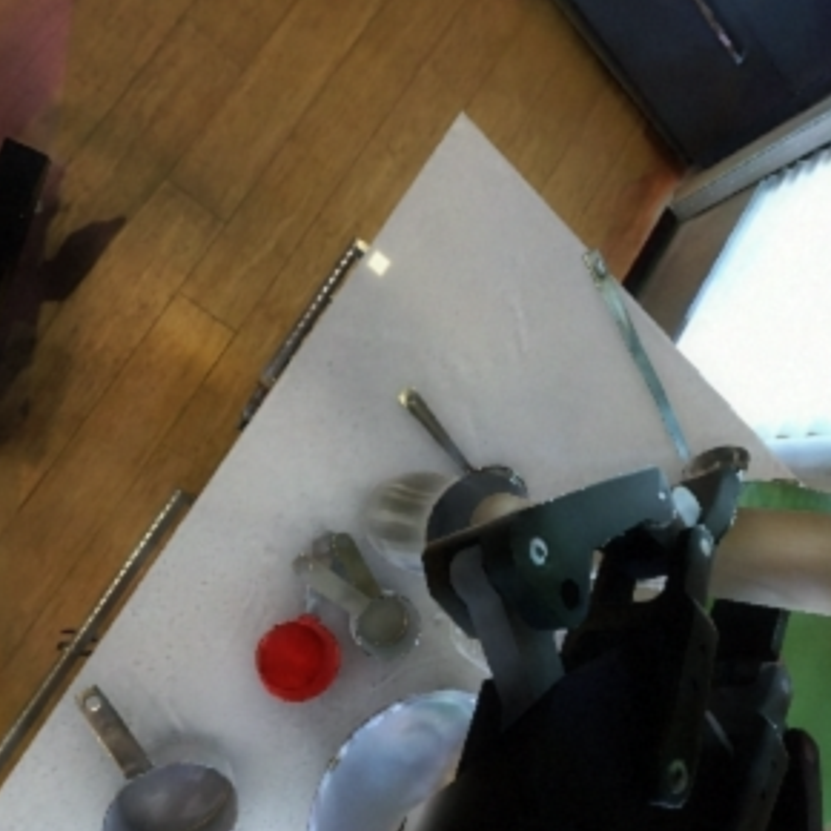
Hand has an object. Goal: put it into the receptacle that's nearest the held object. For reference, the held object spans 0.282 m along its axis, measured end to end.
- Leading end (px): (500, 526)
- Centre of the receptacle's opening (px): (485, 536)
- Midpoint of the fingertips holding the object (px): (737, 531)
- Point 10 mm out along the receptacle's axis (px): (492, 537)
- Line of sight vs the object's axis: 23 deg
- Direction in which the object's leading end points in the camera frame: [-0.34, -0.06, 0.94]
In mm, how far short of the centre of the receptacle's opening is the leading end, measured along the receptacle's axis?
Can't tell exactly at this size: roughly 0 to 16 mm. A closer look would settle it.
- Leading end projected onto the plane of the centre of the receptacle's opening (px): (497, 526)
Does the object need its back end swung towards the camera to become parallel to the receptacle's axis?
No
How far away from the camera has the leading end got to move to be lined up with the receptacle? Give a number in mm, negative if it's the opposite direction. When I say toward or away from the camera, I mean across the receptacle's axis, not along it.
-7
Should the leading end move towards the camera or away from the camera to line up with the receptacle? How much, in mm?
Towards, 7 mm
